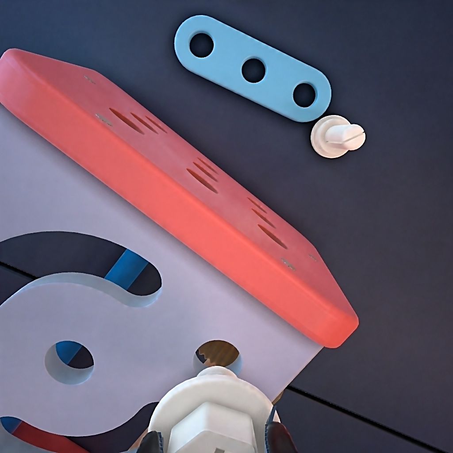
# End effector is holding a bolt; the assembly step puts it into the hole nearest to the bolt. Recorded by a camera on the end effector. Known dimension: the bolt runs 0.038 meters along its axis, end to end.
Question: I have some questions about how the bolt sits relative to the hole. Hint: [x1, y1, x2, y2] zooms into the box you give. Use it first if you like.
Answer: [140, 283, 310, 453]
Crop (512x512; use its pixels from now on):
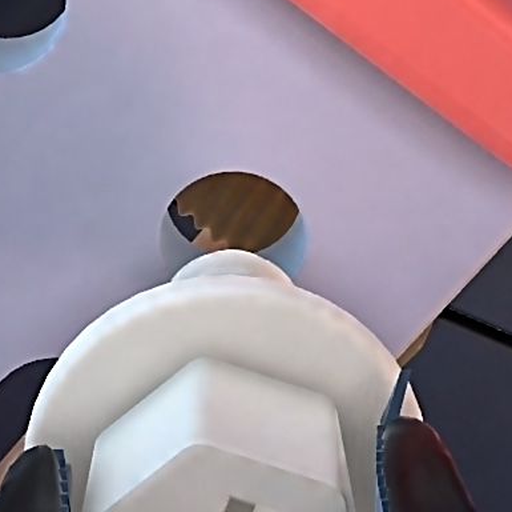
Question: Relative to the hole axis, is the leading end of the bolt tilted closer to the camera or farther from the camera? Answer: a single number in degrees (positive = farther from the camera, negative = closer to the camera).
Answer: 4
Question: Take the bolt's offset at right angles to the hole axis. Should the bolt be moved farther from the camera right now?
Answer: No
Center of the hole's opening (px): [232, 238]
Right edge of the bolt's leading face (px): [291, 305]
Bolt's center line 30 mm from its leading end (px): [220, 505]
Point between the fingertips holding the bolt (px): [226, 484]
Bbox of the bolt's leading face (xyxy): [165, 244, 290, 361]
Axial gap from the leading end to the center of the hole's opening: 5 mm
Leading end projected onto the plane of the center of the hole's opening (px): [229, 273]
